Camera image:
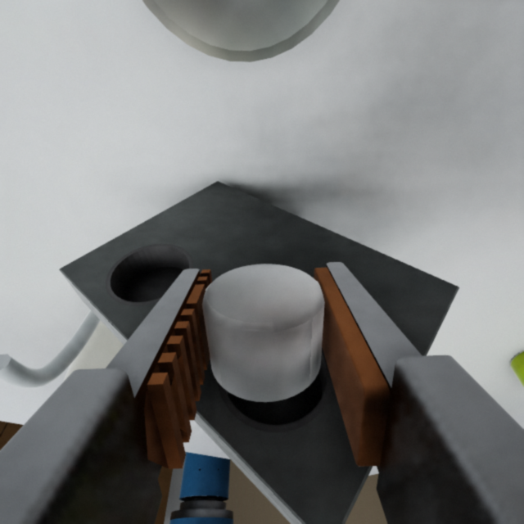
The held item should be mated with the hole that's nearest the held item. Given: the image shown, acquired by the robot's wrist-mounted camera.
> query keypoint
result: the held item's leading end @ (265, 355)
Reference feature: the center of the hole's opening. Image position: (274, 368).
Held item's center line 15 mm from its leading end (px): (263, 302)
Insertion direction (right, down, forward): [0.03, 0.71, 0.70]
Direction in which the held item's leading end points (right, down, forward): [0.04, 0.90, 0.43]
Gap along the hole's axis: 8 mm
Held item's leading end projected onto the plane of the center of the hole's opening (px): (266, 370)
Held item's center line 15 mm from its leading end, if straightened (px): (263, 319)
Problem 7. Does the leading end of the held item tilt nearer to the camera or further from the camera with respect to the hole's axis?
Nearer
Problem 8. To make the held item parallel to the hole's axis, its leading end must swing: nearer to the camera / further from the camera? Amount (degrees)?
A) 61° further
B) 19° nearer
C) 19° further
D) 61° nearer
C
